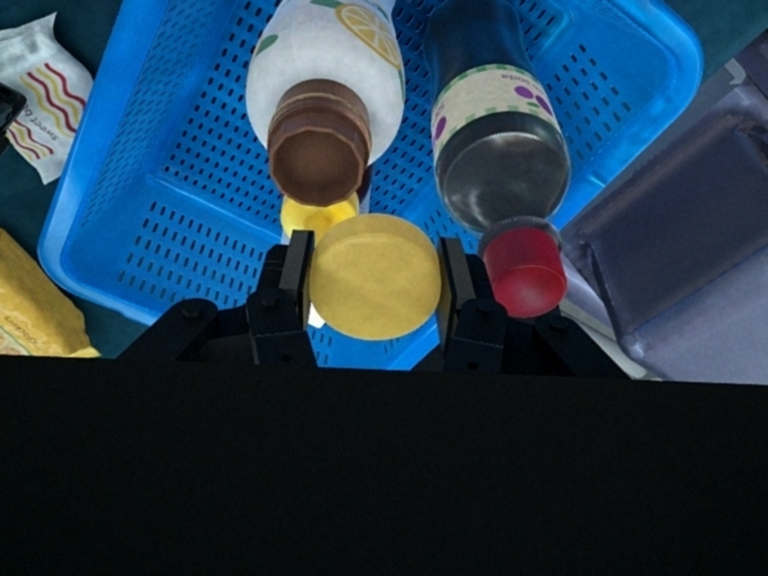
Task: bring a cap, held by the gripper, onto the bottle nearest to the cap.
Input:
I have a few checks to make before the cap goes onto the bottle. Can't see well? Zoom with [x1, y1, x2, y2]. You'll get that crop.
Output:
[210, 10, 560, 360]
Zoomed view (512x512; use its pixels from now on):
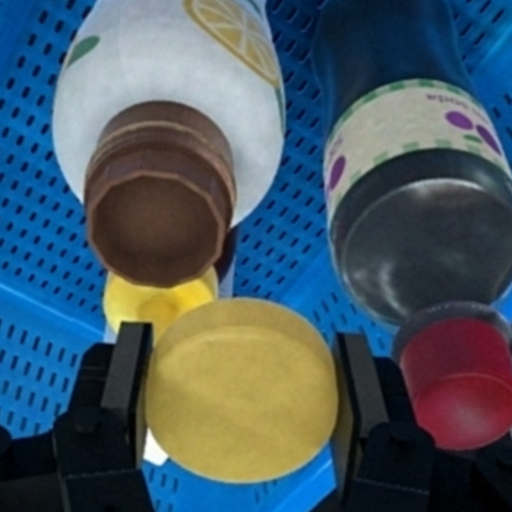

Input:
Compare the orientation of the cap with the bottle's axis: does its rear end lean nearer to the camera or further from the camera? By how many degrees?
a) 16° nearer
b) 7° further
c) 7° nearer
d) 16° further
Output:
c

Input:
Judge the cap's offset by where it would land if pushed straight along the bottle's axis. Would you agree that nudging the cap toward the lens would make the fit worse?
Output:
No

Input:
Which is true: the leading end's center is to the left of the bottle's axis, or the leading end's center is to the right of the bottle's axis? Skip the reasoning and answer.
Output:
Right

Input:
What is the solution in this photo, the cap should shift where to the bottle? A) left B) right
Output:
A

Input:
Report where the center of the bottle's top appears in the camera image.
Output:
(155, 232)

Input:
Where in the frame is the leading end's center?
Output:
(241, 375)

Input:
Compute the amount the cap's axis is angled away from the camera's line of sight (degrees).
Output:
35°

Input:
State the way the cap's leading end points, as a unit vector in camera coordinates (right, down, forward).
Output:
[0.00, -0.60, 0.80]

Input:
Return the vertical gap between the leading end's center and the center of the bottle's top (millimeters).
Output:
45.1 mm

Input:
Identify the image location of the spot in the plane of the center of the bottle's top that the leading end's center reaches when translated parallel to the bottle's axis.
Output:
(243, 255)

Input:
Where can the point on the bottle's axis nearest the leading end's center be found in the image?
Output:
(138, 351)
